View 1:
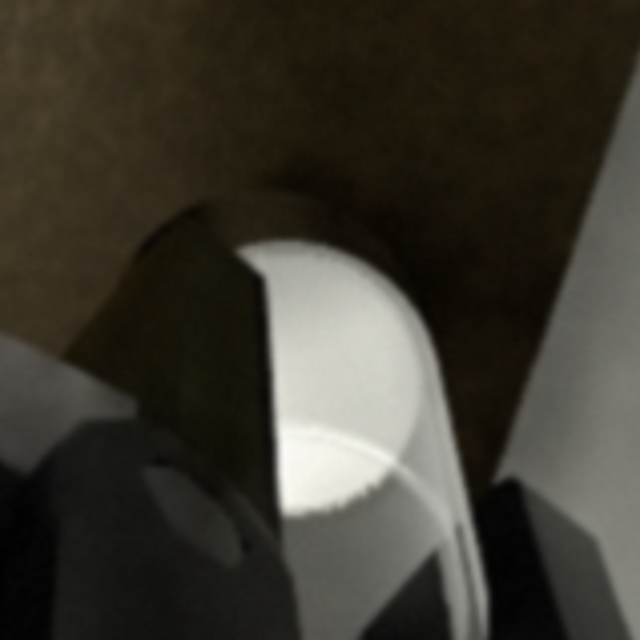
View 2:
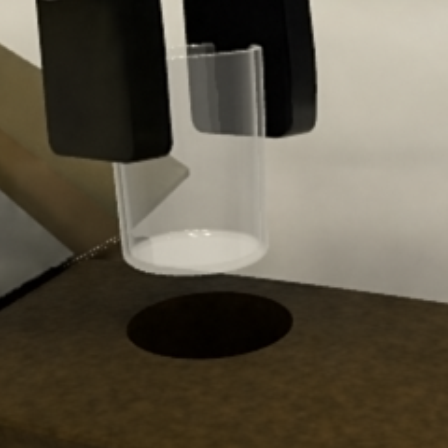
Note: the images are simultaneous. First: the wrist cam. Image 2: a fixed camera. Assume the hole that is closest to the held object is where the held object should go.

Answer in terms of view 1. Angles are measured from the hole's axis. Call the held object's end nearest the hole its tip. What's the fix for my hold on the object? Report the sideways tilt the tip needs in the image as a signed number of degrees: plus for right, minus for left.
3°
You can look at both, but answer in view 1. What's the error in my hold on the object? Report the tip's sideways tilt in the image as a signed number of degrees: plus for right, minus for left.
-3°
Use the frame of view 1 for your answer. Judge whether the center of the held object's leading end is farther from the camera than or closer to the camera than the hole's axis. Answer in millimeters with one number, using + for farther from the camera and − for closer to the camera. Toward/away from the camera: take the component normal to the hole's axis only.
-2.1
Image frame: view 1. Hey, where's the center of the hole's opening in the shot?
(266, 348)
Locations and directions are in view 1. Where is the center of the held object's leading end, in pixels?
(288, 381)
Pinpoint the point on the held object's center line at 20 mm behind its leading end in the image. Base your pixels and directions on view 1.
(286, 517)
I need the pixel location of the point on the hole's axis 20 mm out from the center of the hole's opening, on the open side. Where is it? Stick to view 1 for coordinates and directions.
(246, 464)
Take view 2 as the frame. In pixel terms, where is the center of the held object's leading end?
(195, 255)
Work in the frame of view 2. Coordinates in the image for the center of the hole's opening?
(209, 322)
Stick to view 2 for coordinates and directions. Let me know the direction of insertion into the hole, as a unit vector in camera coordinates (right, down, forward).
[0.11, 0.86, 0.50]
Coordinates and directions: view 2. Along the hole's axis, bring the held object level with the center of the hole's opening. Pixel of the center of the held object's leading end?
(200, 316)
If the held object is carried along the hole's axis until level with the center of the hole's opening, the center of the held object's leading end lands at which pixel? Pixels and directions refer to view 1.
(295, 327)
